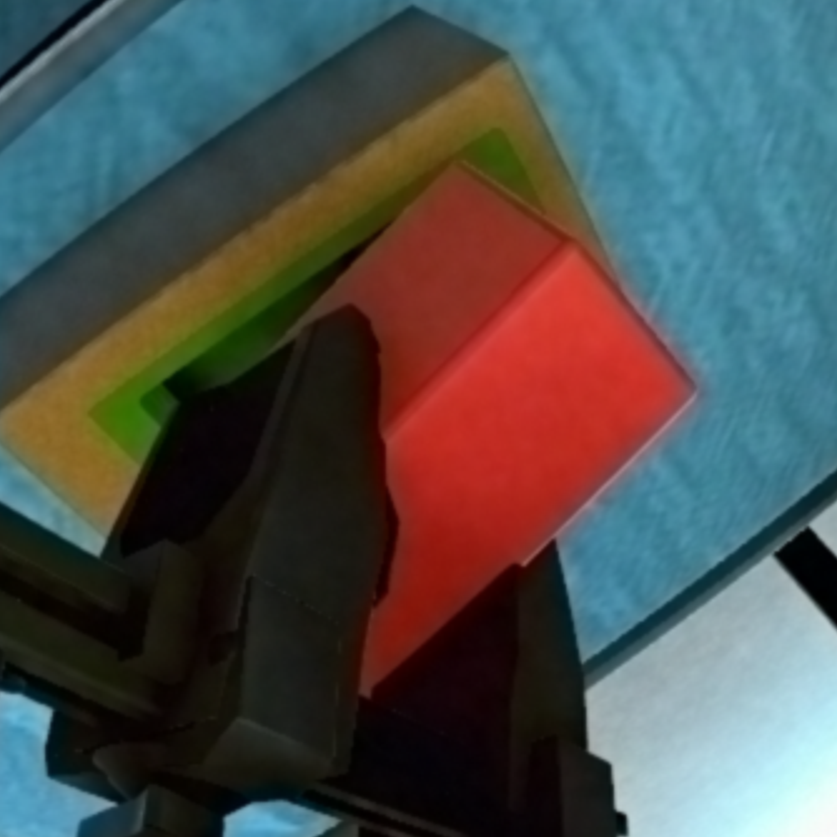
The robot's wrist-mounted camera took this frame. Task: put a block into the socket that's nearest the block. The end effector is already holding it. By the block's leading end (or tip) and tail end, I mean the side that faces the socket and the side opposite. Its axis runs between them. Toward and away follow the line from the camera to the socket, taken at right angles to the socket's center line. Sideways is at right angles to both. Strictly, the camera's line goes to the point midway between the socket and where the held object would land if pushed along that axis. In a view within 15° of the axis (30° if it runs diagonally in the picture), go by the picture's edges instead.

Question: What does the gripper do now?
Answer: Swing the block's tail end 2.2° left, pivoting on its leading end. Turn it 12.1° clockwise, as seen from its tail end. Shift the block 7.2 mm to the far side. Then push it straight in.

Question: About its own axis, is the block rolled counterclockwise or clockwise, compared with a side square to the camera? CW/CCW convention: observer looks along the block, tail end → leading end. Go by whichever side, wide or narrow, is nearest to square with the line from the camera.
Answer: Counterclockwise

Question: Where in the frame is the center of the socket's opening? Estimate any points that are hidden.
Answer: (350, 352)

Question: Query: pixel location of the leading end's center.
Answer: (366, 386)

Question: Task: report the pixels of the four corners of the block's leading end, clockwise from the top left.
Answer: (456, 153), (581, 291), (292, 580), (138, 488)

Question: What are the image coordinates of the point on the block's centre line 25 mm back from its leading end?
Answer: (436, 491)

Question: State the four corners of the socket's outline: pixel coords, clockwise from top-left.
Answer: (135, 400), (470, 168), (547, 311), (246, 515)

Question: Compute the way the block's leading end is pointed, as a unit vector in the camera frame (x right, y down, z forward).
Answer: [-0.32, -0.50, 0.81]

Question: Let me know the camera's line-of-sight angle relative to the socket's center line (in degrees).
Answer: 34.4°

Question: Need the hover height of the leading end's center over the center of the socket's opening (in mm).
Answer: 19.3 mm

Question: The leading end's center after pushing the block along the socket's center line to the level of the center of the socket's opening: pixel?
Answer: (328, 320)

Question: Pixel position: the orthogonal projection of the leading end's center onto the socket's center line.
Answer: (390, 420)
